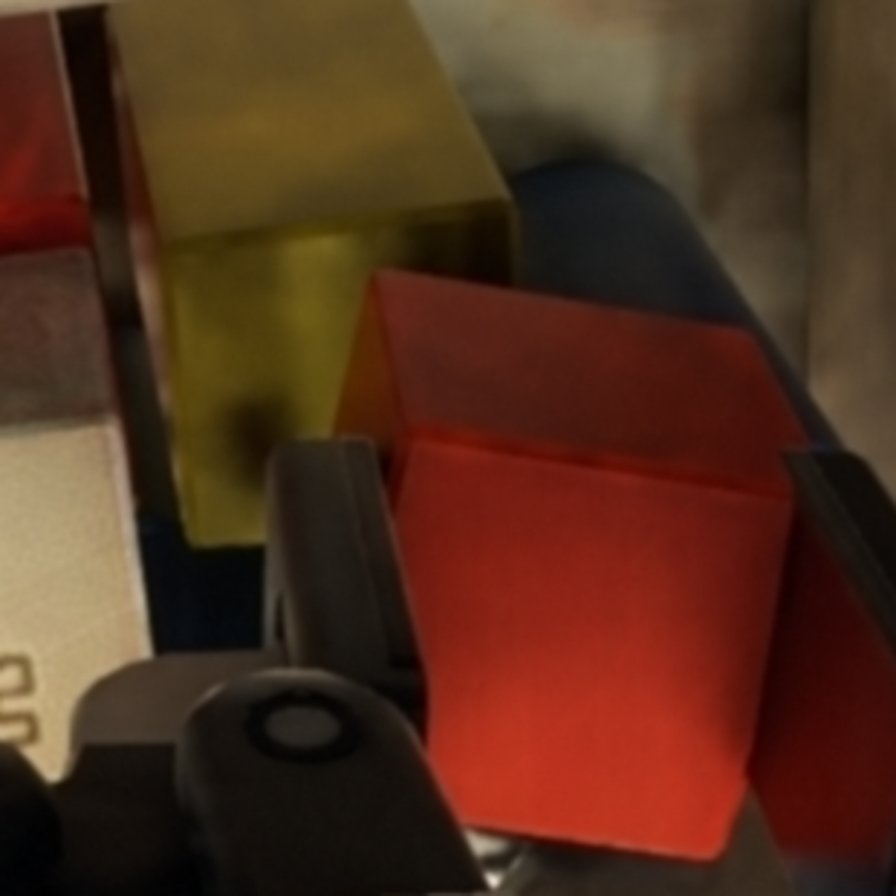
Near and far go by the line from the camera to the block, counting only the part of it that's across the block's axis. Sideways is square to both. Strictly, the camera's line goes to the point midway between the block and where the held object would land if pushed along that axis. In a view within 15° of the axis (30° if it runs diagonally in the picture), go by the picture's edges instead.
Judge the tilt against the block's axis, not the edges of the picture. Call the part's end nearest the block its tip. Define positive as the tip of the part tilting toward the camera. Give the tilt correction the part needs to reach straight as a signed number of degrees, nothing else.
4.3

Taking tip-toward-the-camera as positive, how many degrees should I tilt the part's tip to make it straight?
4.3 degrees

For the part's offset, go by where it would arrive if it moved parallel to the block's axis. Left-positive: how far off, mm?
-9 mm

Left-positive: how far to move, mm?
9 mm

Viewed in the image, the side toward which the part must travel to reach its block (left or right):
Left

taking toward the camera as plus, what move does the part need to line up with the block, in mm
+4 mm

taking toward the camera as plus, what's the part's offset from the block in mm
-4 mm

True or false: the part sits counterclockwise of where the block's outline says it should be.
False.

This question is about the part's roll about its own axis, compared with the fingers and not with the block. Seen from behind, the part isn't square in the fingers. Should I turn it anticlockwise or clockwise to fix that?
anticlockwise

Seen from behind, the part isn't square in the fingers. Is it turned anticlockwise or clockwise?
clockwise

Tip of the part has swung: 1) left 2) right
2
